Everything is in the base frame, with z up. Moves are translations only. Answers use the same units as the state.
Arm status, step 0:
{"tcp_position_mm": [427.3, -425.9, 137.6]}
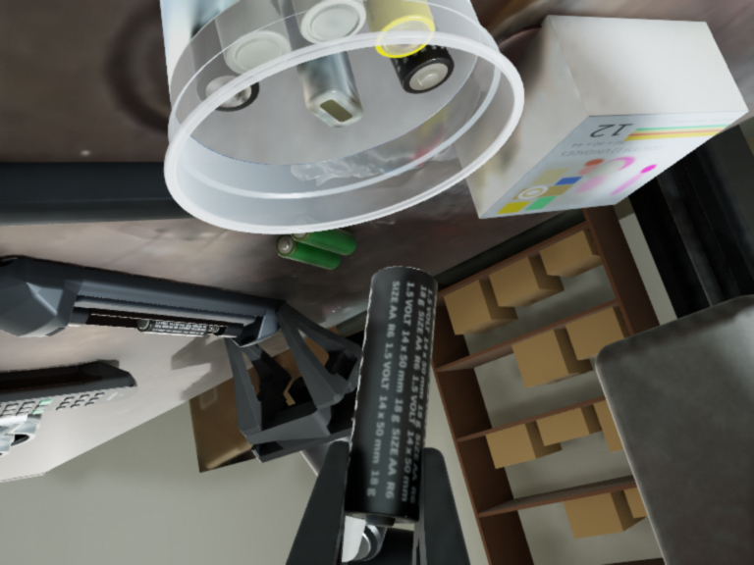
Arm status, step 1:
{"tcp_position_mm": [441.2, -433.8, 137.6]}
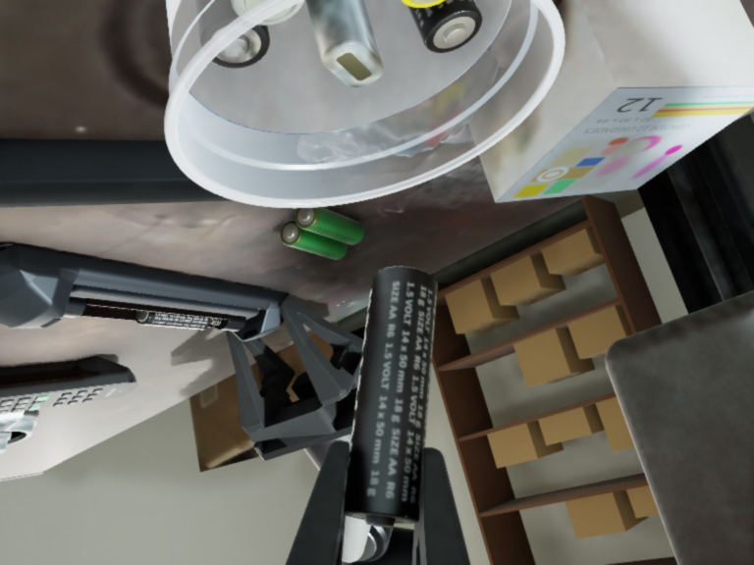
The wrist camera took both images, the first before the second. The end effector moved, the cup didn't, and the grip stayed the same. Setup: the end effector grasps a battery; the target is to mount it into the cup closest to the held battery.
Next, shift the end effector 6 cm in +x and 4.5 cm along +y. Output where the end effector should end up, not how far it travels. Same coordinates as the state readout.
[501.2, -388.8, 137.6]
